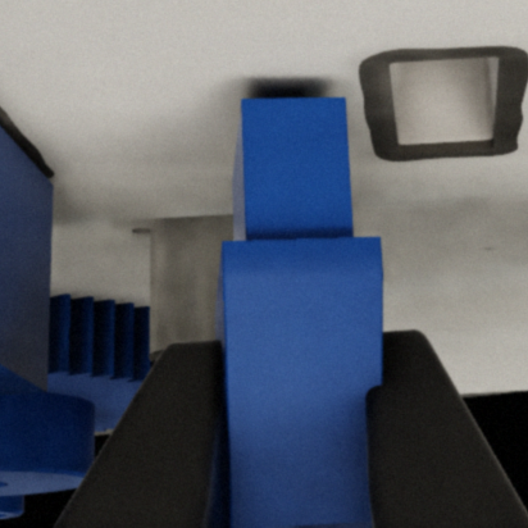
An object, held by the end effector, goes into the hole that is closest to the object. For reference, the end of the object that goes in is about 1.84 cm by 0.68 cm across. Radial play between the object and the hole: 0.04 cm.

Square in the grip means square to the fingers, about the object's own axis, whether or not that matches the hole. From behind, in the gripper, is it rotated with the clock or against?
with

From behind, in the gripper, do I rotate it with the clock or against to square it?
against

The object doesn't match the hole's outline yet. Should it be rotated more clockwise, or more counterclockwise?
It should be rotated more counterclockwise.

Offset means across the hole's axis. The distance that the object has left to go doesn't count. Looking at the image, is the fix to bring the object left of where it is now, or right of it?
The fix is to bring it right.

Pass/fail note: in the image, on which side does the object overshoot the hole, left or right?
Left

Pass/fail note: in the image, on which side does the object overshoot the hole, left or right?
Left
